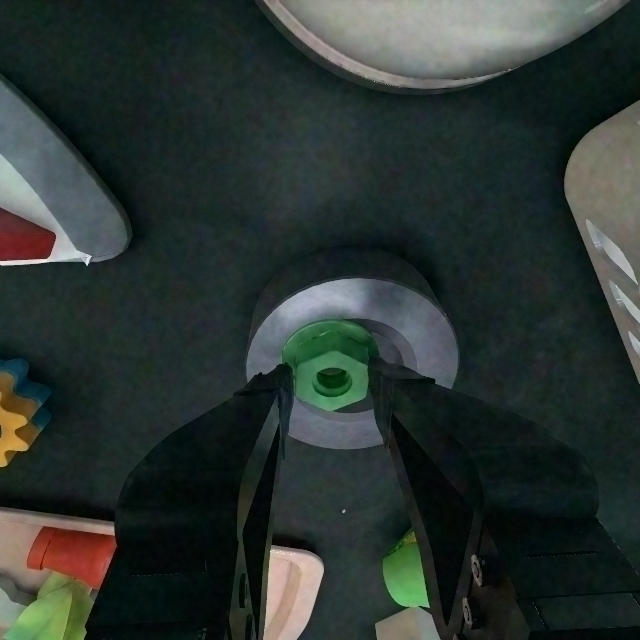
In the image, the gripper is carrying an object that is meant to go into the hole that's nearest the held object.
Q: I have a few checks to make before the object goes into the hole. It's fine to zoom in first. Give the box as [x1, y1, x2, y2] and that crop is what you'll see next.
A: [140, 170, 450, 480]
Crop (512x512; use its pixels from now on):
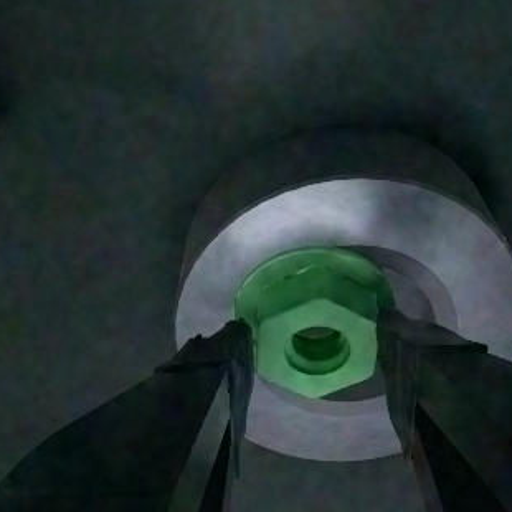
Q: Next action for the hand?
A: Swing the object's back end 4° toward the viewer, pivoting on its leading end. Move the object 7 mm to the right and 10 mm away from the viewer. Then guide it straight in.
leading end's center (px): (314, 311)
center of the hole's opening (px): (350, 337)
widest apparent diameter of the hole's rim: 172 px
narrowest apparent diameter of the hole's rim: 136 px
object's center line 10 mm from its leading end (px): (316, 343)
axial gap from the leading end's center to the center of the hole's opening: 2 mm
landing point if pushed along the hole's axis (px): (313, 305)
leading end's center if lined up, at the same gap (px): (351, 342)
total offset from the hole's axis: 12 mm
